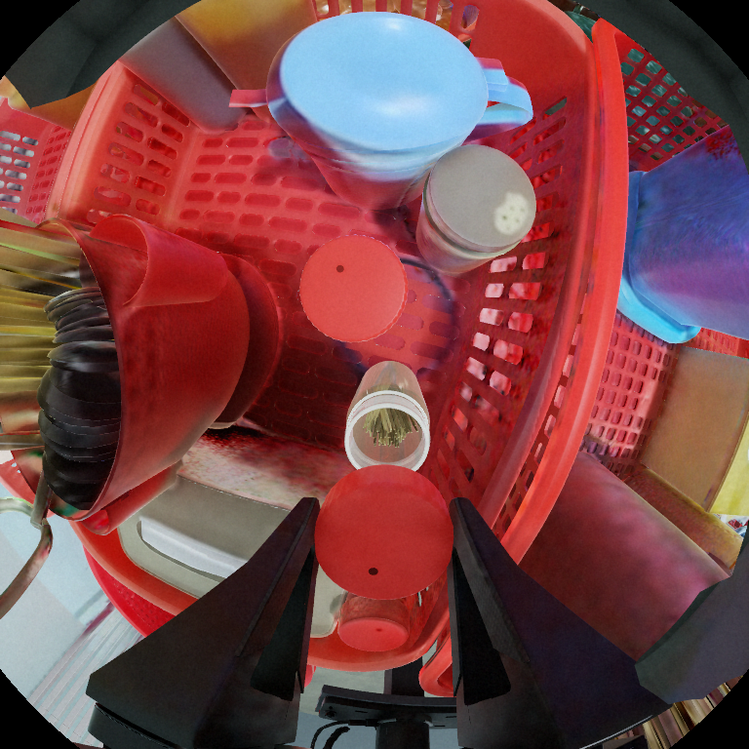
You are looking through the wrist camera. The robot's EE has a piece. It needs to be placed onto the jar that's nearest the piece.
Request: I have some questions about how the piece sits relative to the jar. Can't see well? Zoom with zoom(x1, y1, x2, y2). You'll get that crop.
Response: zoom(250, 300, 560, 610)
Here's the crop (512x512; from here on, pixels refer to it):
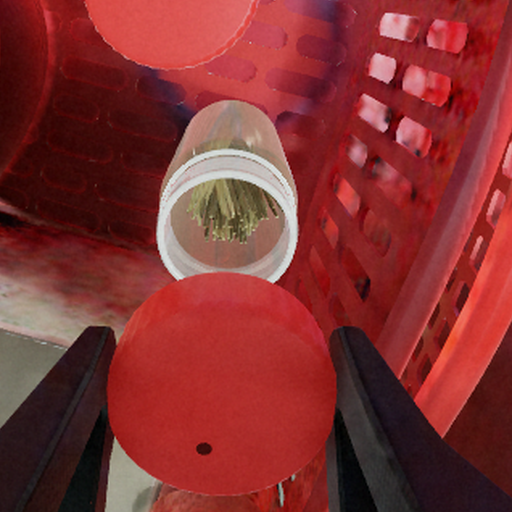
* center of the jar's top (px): (226, 238)
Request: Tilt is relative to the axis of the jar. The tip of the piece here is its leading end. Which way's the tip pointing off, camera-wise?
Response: Away from the camera.
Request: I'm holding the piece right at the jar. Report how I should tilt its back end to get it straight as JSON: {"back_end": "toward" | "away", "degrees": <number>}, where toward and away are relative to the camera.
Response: {"back_end": "away", "degrees": 9.1}
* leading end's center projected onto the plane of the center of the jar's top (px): (225, 295)
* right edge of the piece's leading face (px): (327, 370)
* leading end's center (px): (222, 369)
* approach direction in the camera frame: [0.05, -0.19, 0.98]
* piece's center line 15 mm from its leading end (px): (221, 407)
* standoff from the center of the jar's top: 32.0 mm
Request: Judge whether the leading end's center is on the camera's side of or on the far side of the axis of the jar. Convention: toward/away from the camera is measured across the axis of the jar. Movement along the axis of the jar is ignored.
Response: far side
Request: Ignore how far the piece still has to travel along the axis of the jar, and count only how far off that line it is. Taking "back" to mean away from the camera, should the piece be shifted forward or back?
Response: forward
